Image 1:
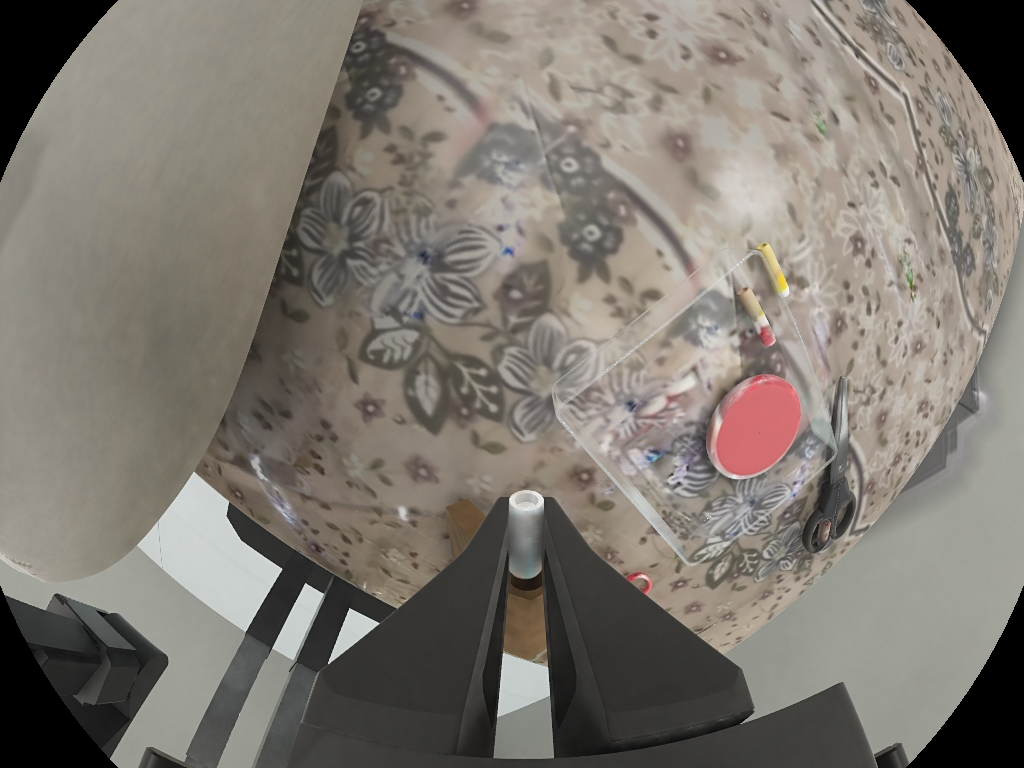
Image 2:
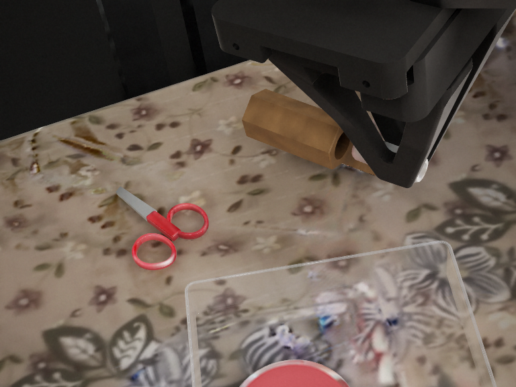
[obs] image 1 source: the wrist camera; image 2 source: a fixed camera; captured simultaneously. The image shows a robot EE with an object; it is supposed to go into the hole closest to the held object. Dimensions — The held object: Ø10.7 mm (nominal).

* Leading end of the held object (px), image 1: (525, 568)
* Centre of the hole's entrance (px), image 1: (527, 576)
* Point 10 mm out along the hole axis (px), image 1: (527, 556)
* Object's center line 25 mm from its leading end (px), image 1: (526, 509)
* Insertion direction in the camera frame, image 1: [0.01, 0.93, 0.36]
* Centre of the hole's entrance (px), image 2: (342, 145)
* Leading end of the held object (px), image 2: (357, 145)
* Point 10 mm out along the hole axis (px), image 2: (364, 153)
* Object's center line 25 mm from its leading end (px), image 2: (414, 167)
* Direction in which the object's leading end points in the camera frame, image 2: [-0.83, -0.36, 0.44]
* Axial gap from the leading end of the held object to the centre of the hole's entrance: 6 mm
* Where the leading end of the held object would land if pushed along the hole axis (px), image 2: (343, 140)
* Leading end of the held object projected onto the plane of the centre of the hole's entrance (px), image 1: (524, 581)
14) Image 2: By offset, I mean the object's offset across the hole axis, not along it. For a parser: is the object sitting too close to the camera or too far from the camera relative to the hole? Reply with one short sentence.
It is too close to the camera.
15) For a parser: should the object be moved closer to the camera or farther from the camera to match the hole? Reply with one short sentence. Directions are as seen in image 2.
It should be moved farther from the camera.
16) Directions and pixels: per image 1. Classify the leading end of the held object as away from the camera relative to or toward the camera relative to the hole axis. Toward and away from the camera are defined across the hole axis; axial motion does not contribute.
Toward
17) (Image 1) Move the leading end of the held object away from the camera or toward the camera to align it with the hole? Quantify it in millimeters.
Away, 2 mm
